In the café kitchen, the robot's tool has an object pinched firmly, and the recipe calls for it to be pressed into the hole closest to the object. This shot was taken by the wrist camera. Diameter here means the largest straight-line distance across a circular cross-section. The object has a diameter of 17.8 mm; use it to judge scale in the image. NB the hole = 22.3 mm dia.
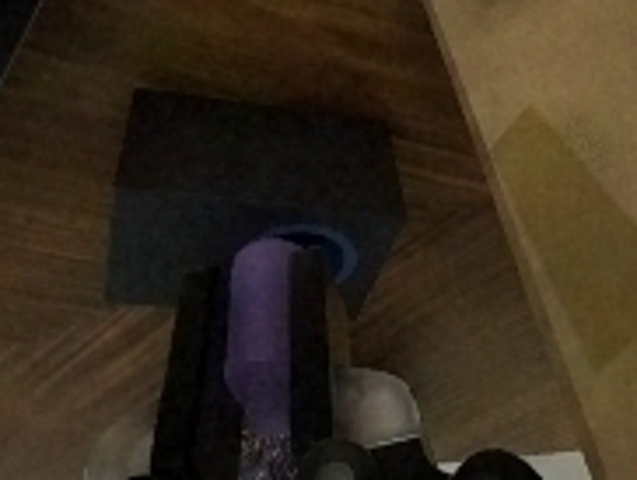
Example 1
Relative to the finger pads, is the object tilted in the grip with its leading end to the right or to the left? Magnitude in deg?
0°

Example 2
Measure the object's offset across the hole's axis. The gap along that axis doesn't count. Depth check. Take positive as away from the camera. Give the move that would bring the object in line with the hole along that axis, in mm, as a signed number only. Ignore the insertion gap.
+12.4

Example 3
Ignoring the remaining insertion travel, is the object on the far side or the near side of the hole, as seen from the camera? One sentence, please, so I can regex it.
It is on the near side.

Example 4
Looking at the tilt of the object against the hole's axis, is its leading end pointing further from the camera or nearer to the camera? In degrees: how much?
Further, 3°
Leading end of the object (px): [272, 264]
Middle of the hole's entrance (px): [297, 262]
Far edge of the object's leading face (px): [274, 288]
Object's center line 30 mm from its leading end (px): [271, 408]
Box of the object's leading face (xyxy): [233, 237, 312, 288]
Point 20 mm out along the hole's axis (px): [302, 345]
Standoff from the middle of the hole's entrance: 8.6 mm
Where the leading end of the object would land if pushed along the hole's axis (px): [272, 230]
